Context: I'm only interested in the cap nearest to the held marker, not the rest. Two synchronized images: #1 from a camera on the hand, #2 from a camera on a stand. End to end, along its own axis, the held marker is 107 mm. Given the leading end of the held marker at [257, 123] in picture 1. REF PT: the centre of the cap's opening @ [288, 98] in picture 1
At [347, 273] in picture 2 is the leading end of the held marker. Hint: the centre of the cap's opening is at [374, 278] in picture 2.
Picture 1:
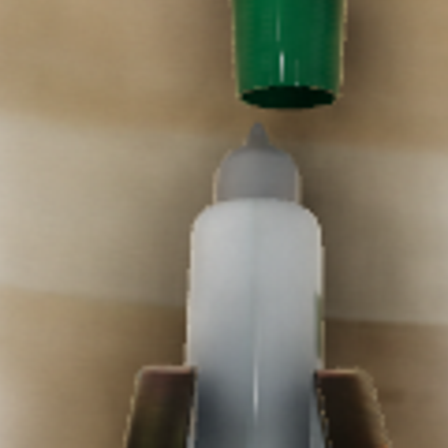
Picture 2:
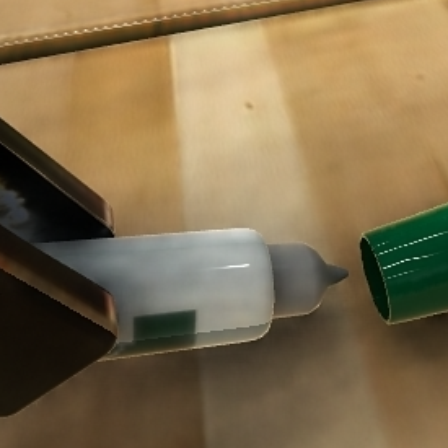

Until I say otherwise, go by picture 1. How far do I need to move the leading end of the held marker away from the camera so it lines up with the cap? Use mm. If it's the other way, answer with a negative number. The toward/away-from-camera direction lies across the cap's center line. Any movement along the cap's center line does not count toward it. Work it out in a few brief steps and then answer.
Picture 1: leading end at [257, 123], cap at [288, 98]
Picture 2: leading end at [347, 273], cap at [374, 278]
Let g be the gap along the axis, d the offset away from picture 1's camera, and s the offset to the right in picture 1
s ≈ -4.3 mm
In picture 1 it looks 3.7 mm out along the axis: 0.97 g + 0.24 d = 3.7
In picture 2 it looks -2.1 mm across the axis (down is positive): 0.62 d + 0.78 s = -2.1
Solving: g = 3.3 mm, d = 2.0 mm
Answer: -2.0

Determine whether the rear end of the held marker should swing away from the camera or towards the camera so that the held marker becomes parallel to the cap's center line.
away

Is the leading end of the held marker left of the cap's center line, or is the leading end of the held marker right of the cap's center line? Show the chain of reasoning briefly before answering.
Leading end at [257, 123], cap at [288, 98]
Gap along the axis ≈ 3.3 mm
Pushed straight in, it lands at [258, 101]
Its miss has a component of 30.0 px left
Scale that way ≈ 6.91 px/mm
Offset = 30.0 / 6.91 = 4.3 mm
Answer: left

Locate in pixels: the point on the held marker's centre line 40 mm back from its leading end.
[252, 396]

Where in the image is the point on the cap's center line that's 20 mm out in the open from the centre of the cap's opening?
[286, 236]

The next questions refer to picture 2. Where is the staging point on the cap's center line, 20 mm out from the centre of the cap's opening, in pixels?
[255, 313]

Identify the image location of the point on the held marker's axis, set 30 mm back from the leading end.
[167, 291]

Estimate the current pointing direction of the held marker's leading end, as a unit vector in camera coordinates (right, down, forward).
[0.94, -0.02, 0.33]

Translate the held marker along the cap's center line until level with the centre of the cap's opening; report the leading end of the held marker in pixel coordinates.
[366, 267]

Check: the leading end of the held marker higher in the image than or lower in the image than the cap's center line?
higher
